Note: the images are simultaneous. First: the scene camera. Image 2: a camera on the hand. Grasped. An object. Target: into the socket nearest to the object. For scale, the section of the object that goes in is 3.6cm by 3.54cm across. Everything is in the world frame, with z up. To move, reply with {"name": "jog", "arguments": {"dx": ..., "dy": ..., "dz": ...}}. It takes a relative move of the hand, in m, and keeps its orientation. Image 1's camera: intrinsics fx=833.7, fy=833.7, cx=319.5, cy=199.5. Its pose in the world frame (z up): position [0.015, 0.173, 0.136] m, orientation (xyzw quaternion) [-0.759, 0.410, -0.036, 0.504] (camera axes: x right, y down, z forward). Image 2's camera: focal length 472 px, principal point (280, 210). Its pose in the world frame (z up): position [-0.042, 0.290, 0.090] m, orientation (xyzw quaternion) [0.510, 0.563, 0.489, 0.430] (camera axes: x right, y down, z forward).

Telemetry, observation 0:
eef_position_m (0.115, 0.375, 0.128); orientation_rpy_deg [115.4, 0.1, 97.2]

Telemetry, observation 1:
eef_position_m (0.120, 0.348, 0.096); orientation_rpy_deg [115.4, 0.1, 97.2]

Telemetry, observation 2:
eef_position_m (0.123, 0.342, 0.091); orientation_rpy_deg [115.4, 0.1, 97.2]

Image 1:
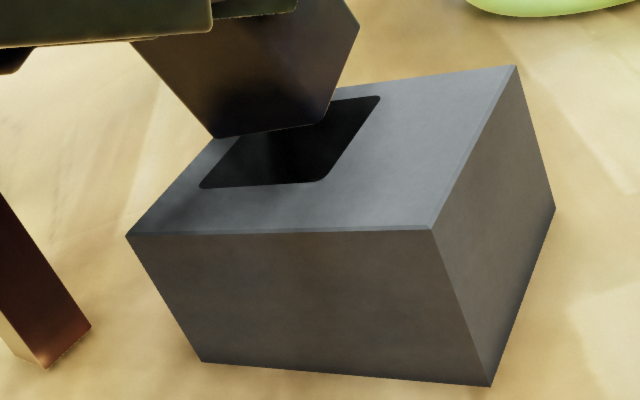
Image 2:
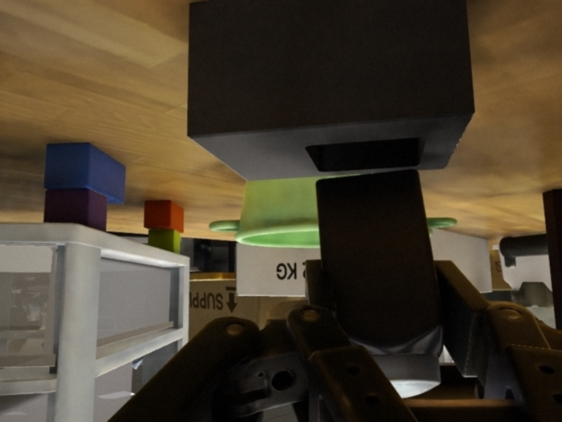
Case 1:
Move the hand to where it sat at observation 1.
{"name": "jog", "arguments": {"dx": -0.003, "dy": 0.006, "dz": 0.005}}

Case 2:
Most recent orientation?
[115.4, 0.1, 97.2]
